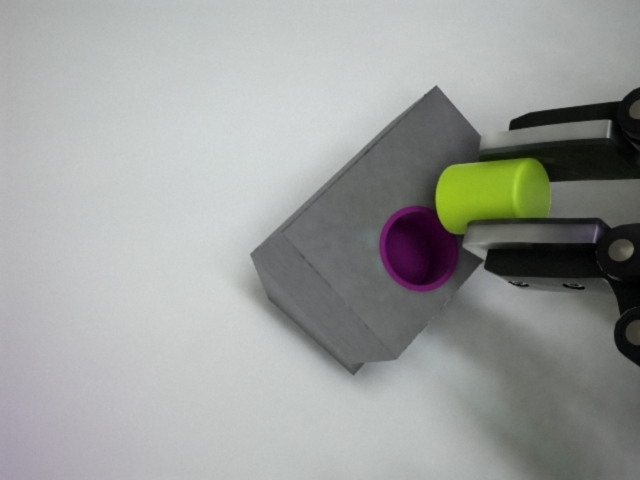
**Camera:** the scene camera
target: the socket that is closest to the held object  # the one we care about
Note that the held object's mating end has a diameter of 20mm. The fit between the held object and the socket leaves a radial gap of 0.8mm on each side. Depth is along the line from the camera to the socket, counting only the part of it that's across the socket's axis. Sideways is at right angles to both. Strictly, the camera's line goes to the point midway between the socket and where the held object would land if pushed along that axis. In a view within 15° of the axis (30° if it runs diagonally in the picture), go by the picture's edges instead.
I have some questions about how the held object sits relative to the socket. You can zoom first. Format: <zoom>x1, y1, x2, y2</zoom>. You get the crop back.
<zoom>330, 60, 590, 320</zoom>
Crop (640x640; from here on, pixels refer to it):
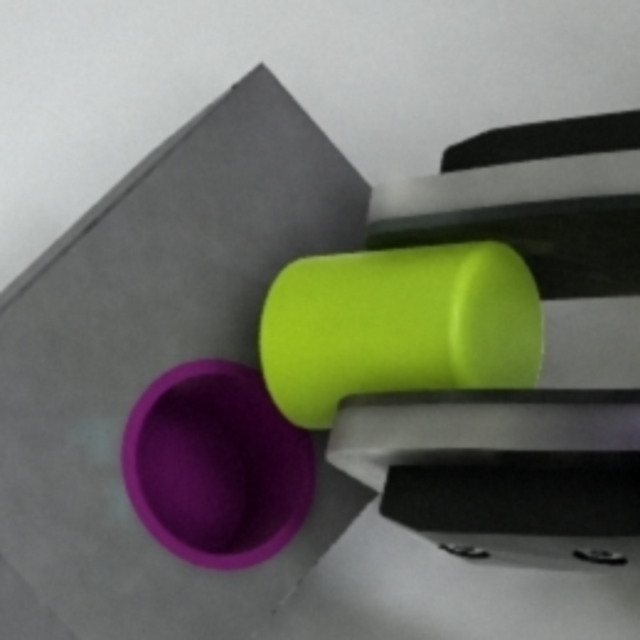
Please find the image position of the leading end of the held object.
(308, 343)
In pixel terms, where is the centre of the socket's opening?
(220, 463)
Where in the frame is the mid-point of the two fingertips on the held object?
(376, 348)
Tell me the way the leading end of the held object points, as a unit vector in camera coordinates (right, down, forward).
[-0.72, -0.01, 0.70]
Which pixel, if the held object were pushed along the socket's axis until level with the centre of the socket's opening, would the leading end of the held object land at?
(274, 359)
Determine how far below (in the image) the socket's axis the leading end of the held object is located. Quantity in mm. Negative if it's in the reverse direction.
-9
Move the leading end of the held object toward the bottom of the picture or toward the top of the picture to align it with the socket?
down
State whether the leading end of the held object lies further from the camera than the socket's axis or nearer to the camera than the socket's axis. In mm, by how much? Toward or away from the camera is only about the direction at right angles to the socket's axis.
12 mm further
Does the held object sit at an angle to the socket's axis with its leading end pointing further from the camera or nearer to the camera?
nearer
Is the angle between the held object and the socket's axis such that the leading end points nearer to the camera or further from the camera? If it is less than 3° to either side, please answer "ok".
nearer
